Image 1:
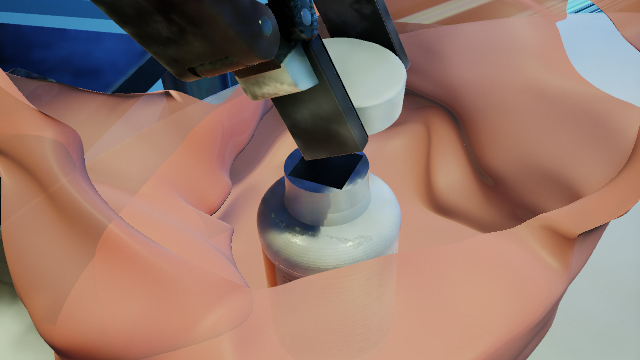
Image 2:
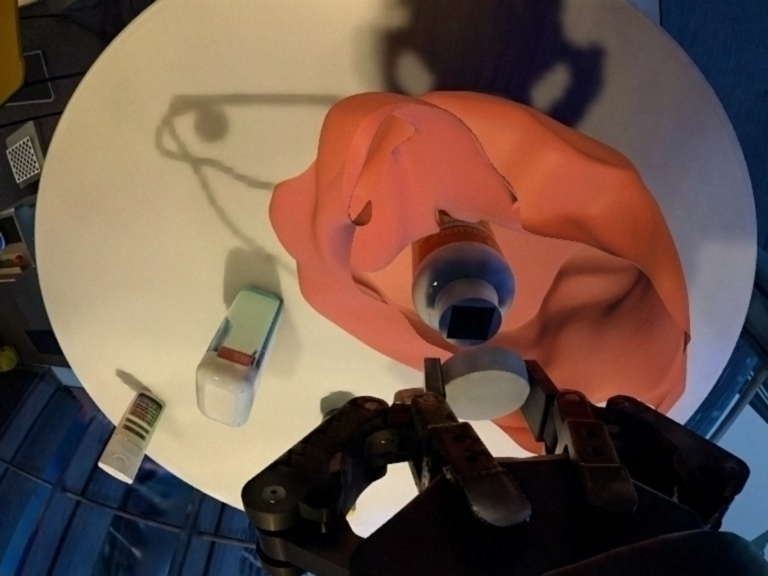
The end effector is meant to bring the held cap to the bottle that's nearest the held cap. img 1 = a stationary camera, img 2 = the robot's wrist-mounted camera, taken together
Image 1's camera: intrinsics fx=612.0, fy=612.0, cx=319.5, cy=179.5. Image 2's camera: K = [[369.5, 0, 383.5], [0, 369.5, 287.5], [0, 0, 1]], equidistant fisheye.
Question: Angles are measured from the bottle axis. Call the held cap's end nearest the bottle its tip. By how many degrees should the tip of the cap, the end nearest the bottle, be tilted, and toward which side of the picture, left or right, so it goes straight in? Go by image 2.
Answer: 3.6° to the left

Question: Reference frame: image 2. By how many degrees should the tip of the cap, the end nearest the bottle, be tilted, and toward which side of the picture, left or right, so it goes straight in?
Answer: 3.6° to the left

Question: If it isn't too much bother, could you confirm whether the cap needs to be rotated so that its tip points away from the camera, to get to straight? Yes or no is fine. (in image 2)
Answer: Yes

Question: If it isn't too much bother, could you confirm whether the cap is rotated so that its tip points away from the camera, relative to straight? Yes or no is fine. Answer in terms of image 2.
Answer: No

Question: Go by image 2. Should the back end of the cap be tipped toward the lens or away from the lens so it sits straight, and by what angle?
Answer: Toward the lens, 4.5°

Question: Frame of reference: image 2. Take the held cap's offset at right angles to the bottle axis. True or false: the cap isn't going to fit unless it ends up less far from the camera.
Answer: True

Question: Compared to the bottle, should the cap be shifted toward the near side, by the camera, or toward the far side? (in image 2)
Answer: Toward the near side, 6.5 mm.
